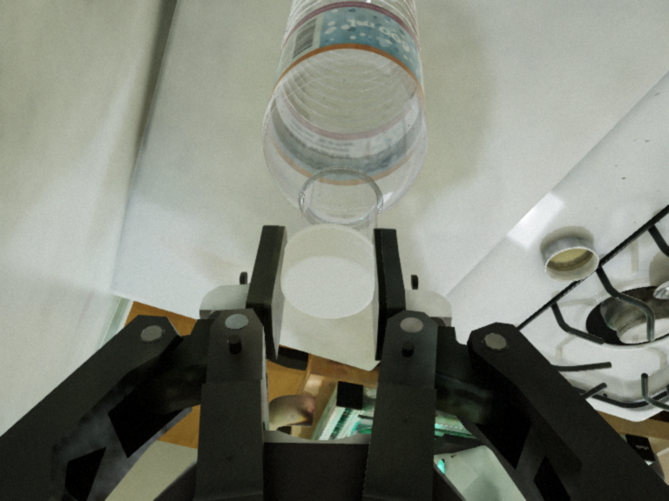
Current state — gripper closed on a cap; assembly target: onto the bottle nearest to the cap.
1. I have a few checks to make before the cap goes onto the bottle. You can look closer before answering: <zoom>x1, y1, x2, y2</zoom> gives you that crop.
<zoom>230, 180, 410, 360</zoom>
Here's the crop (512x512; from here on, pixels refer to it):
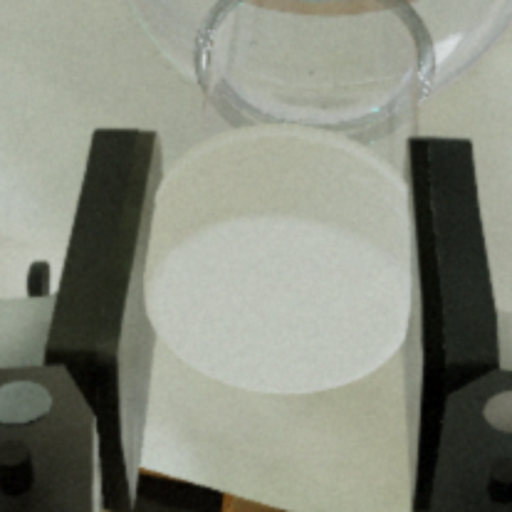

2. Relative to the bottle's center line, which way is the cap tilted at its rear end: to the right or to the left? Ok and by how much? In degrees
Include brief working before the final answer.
Leading end at (285, 226)
10 mm back along its center line: (279, 293)
If it were straight, that would be at (280, 297)
The difference has a component of 1.3 px to the left
At about 9.76 px/mm, that's 1.3 / 9.76 = 0.1 mm
Its rear end leans asin(0.1 / 10) = 1° that way, so its leading end points to the right
Answer: 1 deg left

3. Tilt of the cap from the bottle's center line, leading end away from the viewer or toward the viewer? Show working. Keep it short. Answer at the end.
Leading end at (285, 226)
10 mm back along its center line: (279, 293)
If it were straight, that would be at (280, 297)
The difference has a component of 4.0 px toward the viewer
At about 6.33 px/mm, that's 4.0 / 6.33 = 0.6 mm
Its rear end leans asin(0.6 / 10) = 3° that way, so its leading end points away from the viewer
Answer: Away

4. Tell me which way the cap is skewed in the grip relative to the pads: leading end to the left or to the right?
Right
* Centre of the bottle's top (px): (313, 71)
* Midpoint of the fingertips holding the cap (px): (284, 193)
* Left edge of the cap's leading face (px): (152, 214)
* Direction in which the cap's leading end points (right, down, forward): [0.06, -0.67, 0.74]
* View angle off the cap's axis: 44 deg
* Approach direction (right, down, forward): [0.05, -0.72, 0.69]
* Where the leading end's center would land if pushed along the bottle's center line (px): (298, 69)
